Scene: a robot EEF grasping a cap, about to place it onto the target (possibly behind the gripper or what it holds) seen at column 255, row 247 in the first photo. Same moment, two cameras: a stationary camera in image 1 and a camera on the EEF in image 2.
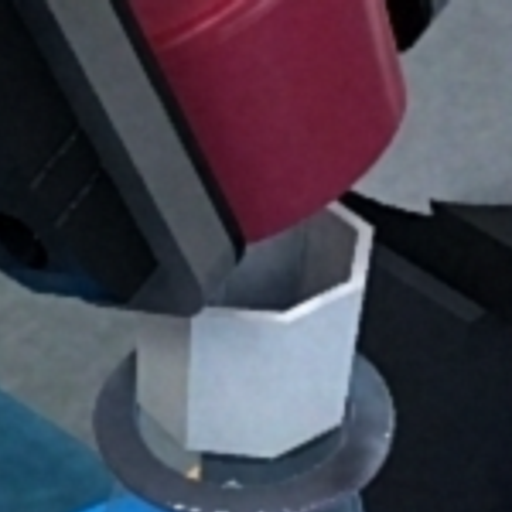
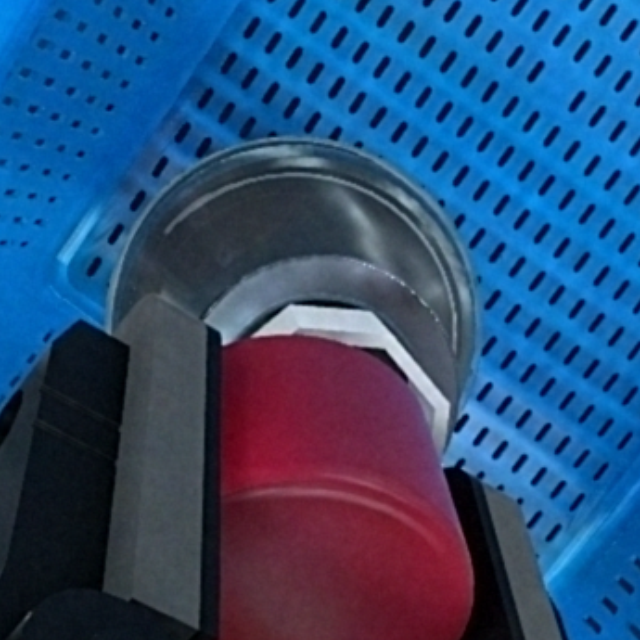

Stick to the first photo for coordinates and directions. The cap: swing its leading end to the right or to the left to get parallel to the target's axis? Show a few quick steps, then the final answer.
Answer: Leading end at [257, 149]
10 mm back along its center line: [223, 58]
If it were straight, that would be at [265, 47]
The difference has a component of 40.9 px to the left
At about 10.73 px/mm, that's 40.9 / 10.73 = 3.8 mm
Its rear end leans asin(3.8 / 10) = 22° that way, so its leading end points to the right
So: Left
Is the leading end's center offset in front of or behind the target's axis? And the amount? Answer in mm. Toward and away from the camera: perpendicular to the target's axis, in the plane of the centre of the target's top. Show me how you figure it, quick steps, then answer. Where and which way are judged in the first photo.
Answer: The first photo: leading end at [257, 149], target at [255, 247]
The second photo: leading end at [278, 464], target at [334, 439]
Let g be the gap along the axis, d the offset away from the first photo's camera, and s the offset to the right in the first photo
s ≈ -0.6 mm
In the first photo it looks 9.1 mm out along the axis: 0.82 g + 0.57 d = 9.1
In the second photo it looks -5.8 mm across the axis (right is positive): -0.94 d + 0.35 s = -5.8
Solving: g = 7.0 mm, d = 5.9 mm
So: Behind, 5.9 mm
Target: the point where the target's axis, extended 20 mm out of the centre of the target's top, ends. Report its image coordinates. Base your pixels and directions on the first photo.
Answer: [272, 48]
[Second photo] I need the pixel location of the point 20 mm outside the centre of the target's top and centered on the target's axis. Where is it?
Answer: [356, 496]
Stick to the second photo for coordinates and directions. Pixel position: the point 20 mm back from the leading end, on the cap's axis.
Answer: [297, 611]
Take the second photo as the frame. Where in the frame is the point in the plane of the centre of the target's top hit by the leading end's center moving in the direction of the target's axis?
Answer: [275, 446]
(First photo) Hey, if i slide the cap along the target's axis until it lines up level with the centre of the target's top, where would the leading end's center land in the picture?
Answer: [252, 212]
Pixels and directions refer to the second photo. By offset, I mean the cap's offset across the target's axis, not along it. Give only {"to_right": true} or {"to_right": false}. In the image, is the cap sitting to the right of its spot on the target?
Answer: {"to_right": false}
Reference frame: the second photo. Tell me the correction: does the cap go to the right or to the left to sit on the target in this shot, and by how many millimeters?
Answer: To the right, 6.0 millimeters
